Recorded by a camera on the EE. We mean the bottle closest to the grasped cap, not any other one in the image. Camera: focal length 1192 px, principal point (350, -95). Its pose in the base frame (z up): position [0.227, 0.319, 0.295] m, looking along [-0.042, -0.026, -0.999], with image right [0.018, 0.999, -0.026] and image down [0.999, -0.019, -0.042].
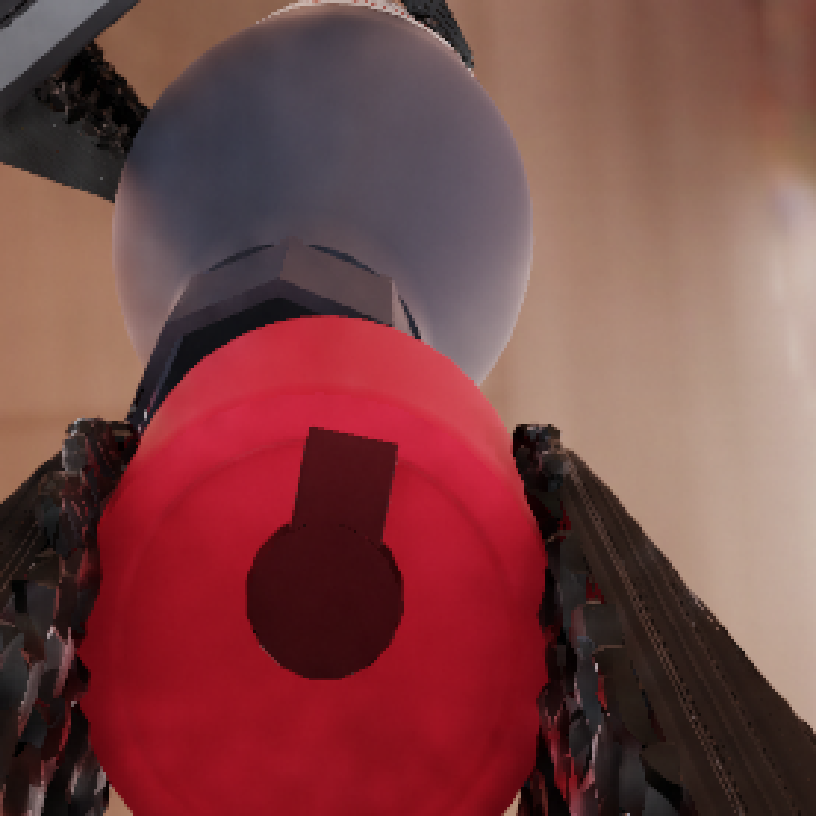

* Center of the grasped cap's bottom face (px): (326, 519)
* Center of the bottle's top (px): (277, 443)
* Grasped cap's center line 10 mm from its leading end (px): (321, 580)
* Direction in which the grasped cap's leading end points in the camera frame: [0.02, 0.08, 1.00]
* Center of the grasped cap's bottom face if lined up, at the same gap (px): (274, 457)
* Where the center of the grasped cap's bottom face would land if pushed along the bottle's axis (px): (328, 503)

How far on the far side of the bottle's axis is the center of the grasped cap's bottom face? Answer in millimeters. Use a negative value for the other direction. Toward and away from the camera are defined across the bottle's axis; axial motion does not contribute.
4.1

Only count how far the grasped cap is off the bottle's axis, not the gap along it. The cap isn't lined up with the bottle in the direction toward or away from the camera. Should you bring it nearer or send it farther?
Nearer

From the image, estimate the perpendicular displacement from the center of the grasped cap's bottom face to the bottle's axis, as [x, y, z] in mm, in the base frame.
[-4.8, -4.1, 0.0]

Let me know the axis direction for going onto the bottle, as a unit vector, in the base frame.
[0.00, 0.00, -1.00]

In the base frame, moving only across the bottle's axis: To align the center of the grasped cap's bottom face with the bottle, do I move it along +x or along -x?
-x

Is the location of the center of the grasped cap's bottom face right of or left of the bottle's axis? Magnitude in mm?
4.8 mm right

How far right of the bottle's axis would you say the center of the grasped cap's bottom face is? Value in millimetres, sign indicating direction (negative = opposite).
4.8

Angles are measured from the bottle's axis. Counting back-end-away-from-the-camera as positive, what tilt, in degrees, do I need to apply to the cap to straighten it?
2 degrees

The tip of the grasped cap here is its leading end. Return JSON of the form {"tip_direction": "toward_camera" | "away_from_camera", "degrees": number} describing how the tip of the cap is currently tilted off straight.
{"tip_direction": "away_from_camera", "degrees": 2}
